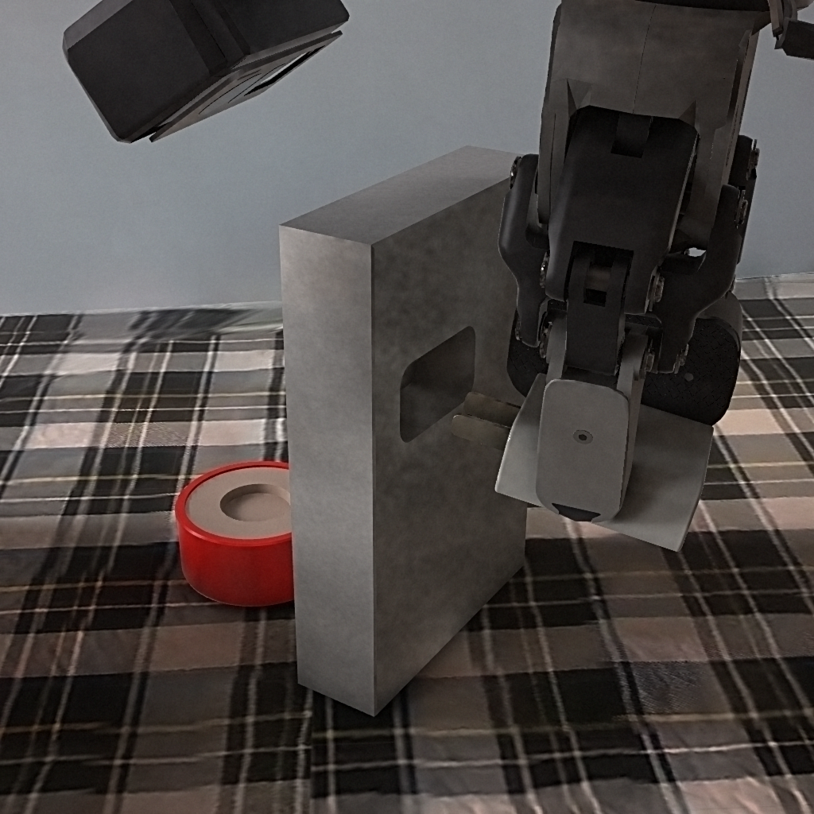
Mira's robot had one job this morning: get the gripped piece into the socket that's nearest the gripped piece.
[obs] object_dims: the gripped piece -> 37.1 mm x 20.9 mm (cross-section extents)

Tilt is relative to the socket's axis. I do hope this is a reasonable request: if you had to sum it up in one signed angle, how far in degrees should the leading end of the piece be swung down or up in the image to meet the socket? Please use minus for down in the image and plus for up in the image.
-2°
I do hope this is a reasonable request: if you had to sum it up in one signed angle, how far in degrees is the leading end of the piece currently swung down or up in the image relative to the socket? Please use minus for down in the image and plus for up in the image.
+2°
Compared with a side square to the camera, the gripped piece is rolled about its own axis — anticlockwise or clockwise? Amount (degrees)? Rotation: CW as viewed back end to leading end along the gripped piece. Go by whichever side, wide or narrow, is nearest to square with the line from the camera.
30 degrees anticlockwise
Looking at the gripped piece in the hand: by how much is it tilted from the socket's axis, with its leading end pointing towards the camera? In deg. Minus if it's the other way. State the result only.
19
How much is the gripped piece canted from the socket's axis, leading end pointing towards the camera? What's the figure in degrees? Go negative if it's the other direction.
19
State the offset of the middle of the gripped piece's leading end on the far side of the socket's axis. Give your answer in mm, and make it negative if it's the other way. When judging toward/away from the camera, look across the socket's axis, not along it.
-2.0
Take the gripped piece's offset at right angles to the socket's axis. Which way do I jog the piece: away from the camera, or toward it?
away
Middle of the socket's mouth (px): (439, 383)
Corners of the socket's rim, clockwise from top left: (400, 370), (476, 320), (473, 394), (399, 449)
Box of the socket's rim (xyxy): [399, 320, 476, 449]
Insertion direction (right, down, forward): [-0.84, -0.24, 0.48]
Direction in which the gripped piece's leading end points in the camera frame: [-0.94, -0.30, 0.17]
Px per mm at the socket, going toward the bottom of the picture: 3.8
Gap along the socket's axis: 8.8 mm
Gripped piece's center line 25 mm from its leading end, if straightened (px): (544, 435)
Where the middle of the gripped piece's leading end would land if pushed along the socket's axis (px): (429, 403)
